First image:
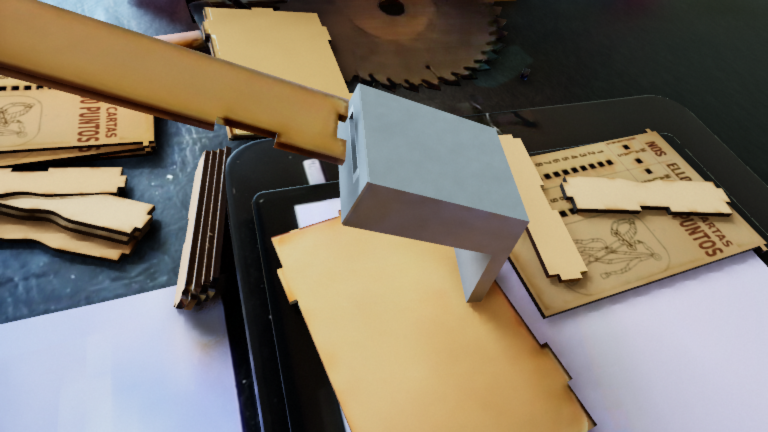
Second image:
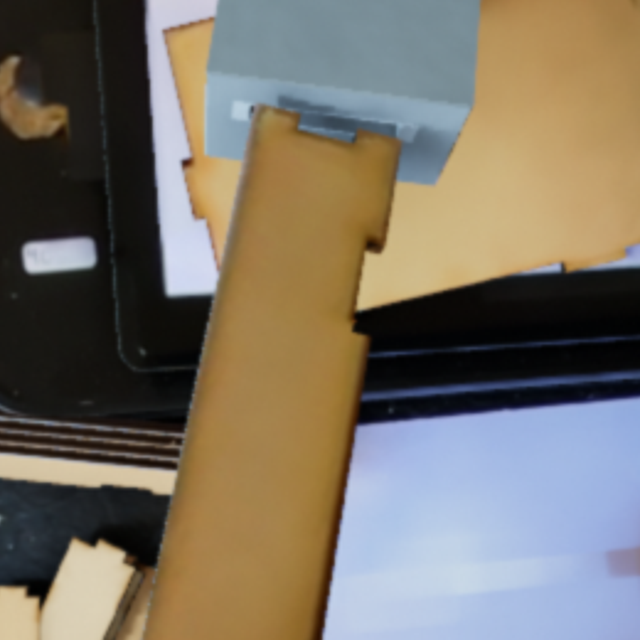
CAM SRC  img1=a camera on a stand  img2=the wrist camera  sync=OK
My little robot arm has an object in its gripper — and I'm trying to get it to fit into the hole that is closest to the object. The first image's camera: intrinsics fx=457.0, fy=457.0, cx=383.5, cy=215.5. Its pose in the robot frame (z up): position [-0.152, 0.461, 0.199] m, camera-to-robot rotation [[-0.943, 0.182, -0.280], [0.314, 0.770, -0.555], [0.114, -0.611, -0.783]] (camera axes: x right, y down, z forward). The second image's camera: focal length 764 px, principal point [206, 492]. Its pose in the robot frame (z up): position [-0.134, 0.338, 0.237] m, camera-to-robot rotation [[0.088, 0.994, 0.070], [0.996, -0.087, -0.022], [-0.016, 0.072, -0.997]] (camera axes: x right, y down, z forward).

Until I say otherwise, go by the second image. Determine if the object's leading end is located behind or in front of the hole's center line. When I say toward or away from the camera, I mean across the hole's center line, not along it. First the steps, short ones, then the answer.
The second image: leading end at [327, 126], hole at [323, 121]
The first image: leading end at [345, 131], hole at [353, 141]
Let g be the gap along the axis, d the offset away from the second image's camera, and s the offset to the right in the second image
s ≈ 0.7 mm
In the second image it looks 0.6 mm out along the axis: 0.76 g + 0.66 d = 0.6
In the first image it looks -2.4 mm across the axis (down is positive): 0.82 d + 0.57 s = -2.4
Solving: g = 3.8 mm, d = -3.4 mm
=> In front

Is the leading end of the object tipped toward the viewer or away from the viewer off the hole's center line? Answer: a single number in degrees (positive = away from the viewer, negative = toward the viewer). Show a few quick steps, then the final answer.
If it were straight, the object would be seen about 49° from end-on
It's seen about 51° from end-on
Its back end leans 51 - 49 = 2° away from the viewer, so its leading end points toward the viewer
=> -2

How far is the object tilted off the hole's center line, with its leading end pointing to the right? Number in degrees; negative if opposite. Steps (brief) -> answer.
Leading end at [327, 126]
50 mm back along its center line: [275, 404]
If it were straight, that would be at [294, 403]
The difference has a component of 19.2 px to the left
At about 6.58 px/mm, that's 19.2 / 6.58 = 2.9 mm
Its back end leans asin(2.9 / 50) = 3° that way, so its leading end points to the right
=> +3

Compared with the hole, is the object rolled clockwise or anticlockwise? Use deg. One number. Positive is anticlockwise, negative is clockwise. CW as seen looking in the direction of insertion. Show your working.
Across its leading end, its midline runs from [253, 107] to [399, 144]
Matched to the hole, that would run from [252, 112] to [402, 139]
So it's rolled about 6° clockwise
=> -6
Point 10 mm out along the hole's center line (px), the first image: [322, 133]
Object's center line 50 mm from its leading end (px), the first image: [169, 79]
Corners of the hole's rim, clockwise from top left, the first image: [352, 110], [357, 167], [353, 175], [349, 118]
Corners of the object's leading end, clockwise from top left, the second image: [255, 101], [402, 139], [396, 149], [252, 113]
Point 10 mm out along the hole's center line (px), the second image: [317, 171]
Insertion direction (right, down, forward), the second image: [0.14, -0.96, 0.25]
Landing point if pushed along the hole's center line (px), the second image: [329, 107]
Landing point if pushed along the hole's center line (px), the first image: [357, 134]

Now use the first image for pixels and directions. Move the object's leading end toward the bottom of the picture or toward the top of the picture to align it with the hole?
Down

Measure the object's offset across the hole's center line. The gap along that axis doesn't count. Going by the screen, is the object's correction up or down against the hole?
The correction is down on the screen.
